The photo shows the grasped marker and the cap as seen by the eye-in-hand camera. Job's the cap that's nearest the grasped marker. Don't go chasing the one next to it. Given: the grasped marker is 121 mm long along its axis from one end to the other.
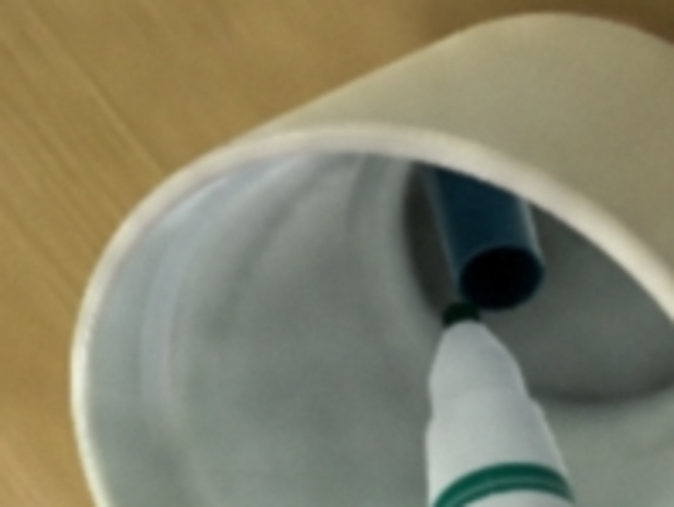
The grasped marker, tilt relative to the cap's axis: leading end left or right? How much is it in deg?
0°
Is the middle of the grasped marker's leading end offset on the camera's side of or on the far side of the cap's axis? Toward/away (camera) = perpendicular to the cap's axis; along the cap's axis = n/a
camera's side
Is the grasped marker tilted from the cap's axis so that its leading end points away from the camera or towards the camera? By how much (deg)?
0°
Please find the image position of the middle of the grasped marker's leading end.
(463, 304)
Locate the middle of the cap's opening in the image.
(499, 278)
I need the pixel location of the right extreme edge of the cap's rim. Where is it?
(539, 268)
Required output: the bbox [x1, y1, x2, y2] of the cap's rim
[458, 246, 539, 309]
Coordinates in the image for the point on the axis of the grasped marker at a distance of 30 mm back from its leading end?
(498, 462)
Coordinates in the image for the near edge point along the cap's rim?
(492, 247)
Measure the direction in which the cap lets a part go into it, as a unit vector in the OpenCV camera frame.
[-0.14, -0.72, 0.68]
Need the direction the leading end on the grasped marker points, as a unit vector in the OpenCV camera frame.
[-0.14, -0.73, 0.67]
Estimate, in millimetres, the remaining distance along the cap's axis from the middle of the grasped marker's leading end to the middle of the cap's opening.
14 mm
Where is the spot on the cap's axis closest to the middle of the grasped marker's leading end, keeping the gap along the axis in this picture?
(515, 336)
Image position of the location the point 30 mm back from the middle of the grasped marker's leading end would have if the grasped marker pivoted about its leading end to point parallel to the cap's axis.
(497, 462)
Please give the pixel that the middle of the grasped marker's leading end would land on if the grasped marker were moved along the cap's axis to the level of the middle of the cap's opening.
(450, 246)
